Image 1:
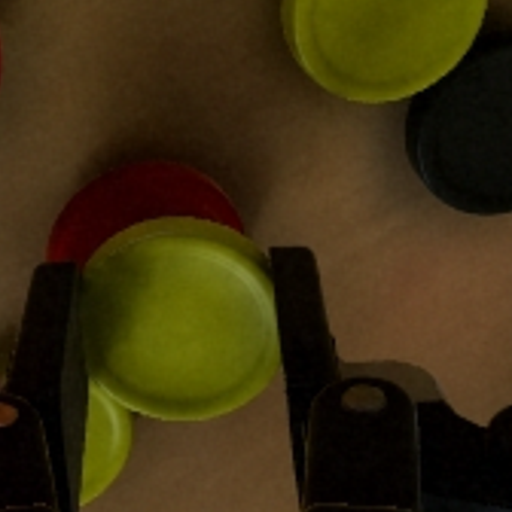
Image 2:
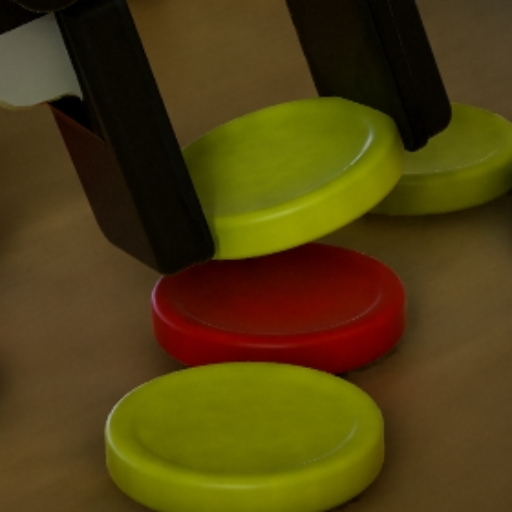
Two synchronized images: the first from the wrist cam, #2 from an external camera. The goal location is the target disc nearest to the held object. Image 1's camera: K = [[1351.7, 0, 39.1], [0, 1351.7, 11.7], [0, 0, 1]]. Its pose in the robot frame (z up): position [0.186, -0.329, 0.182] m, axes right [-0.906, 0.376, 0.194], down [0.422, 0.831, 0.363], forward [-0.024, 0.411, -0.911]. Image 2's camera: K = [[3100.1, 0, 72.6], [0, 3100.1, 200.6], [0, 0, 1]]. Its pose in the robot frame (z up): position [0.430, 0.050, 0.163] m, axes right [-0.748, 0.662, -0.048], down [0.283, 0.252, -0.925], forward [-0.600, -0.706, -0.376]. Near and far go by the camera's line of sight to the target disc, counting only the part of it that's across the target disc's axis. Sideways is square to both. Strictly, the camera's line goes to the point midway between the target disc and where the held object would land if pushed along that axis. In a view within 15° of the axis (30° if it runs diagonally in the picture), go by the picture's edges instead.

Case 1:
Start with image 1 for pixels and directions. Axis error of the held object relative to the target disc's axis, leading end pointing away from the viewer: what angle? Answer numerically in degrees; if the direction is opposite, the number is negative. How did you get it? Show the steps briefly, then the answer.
Leading end at (179, 309)
10 mm back along its center line: (180, 347)
If it were straight, that would be at (199, 349)
The difference has a component of 9.1 px toward the viewer
At about 5.63 px/mm, that's 9.1 / 5.63 = 1.6 mm
Its back end leans asin(1.6 / 10) = 9° that way, so its leading end points away from the viewer
=> 9
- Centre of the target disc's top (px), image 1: (151, 265)
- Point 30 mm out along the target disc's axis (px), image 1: (210, 382)
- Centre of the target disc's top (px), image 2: (278, 287)
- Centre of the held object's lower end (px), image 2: (283, 196)
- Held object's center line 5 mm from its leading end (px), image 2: (271, 161)
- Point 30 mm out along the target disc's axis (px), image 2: (272, 61)
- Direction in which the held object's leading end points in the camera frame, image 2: [0.32, 0.86, 0.39]
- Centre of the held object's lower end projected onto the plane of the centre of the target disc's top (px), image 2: (285, 287)
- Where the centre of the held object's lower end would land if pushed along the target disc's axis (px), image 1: (156, 265)
